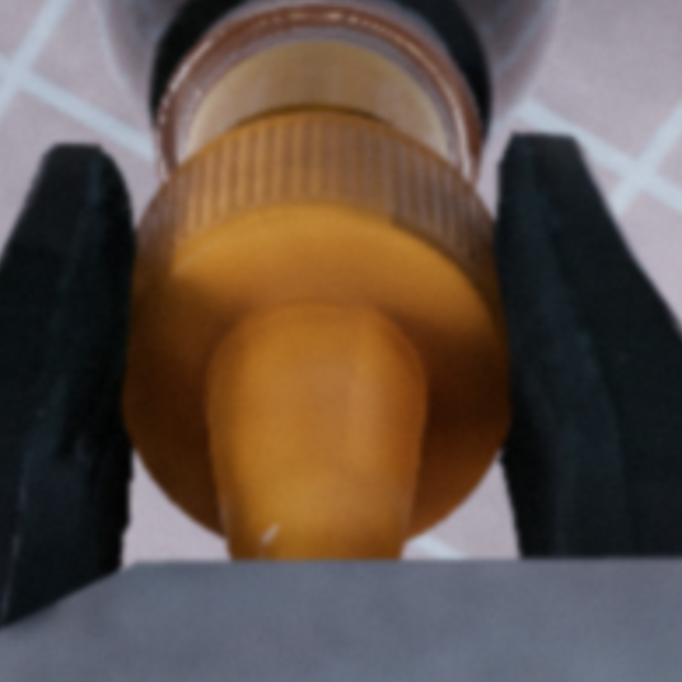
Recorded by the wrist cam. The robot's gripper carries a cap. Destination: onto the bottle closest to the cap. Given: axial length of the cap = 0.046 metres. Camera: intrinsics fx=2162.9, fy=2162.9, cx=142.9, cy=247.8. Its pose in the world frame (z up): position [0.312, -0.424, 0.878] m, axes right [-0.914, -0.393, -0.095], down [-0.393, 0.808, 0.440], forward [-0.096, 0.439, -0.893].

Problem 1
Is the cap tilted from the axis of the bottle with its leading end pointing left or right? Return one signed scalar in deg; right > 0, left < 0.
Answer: -1
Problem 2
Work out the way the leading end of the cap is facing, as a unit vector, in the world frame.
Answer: [-0.02, 0.07, -1.00]
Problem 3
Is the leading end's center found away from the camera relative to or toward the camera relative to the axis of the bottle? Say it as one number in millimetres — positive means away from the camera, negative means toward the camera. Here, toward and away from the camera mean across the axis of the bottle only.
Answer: -2
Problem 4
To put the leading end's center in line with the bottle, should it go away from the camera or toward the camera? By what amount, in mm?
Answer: Away, 2 mm
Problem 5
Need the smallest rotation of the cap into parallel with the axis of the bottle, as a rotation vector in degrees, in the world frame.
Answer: [-4, -1, 0]
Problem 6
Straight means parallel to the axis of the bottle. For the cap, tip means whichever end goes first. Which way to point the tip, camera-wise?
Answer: Toward the camera.
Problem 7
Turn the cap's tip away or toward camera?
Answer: toward
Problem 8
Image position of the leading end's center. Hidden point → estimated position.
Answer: [315, 291]
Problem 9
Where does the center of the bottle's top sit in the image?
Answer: [312, 235]
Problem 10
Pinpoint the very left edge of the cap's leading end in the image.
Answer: [125, 281]
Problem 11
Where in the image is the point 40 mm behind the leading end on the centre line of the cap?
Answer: [312, 527]
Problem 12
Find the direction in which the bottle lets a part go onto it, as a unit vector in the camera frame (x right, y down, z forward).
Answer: [0.09, -0.44, 0.89]
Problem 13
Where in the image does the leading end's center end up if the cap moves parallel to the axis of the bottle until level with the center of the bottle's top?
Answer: [319, 219]
